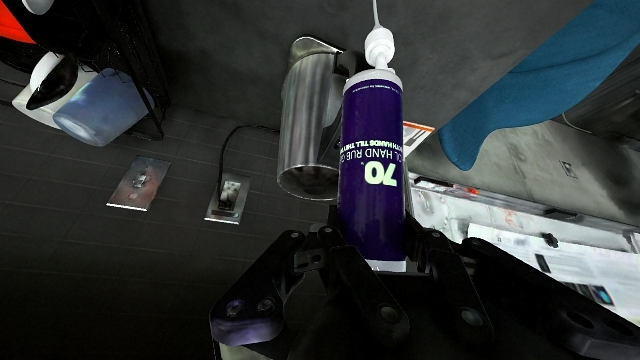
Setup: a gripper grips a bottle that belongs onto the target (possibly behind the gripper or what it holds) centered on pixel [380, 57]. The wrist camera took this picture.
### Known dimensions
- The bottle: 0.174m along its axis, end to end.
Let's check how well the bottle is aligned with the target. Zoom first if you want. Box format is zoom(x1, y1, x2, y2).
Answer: zoom(310, 10, 500, 200)
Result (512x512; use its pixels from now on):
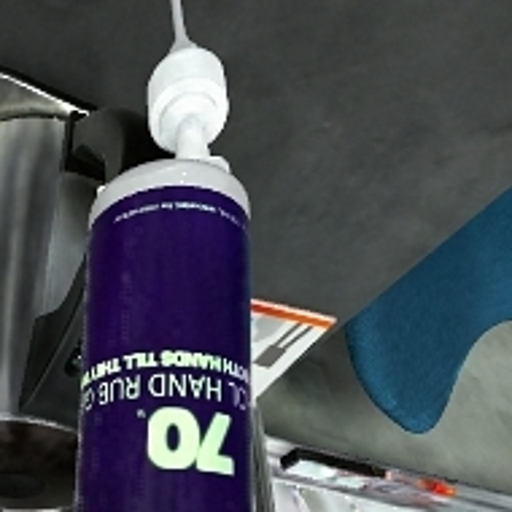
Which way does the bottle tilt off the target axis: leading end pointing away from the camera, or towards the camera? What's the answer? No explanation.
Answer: towards
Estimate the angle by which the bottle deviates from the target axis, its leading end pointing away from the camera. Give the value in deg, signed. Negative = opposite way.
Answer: -14.0
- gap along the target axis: 44.2 mm
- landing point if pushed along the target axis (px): (160, 123)
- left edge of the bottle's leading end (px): (95, 218)
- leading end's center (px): (166, 208)
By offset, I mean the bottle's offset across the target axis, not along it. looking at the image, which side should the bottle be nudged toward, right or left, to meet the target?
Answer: right
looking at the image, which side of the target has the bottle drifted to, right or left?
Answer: left
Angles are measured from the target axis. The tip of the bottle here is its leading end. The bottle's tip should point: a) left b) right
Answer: a
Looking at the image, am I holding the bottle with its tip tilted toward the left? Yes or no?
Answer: No
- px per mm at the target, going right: 3.1
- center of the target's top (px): (188, 128)
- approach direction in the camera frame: [0.07, -0.88, 0.47]
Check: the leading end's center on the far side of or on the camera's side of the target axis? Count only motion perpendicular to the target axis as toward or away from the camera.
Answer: camera's side
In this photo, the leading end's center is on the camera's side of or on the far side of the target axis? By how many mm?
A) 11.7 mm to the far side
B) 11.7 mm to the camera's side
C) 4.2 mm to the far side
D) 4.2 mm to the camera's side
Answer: D
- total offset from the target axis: 10.0 mm
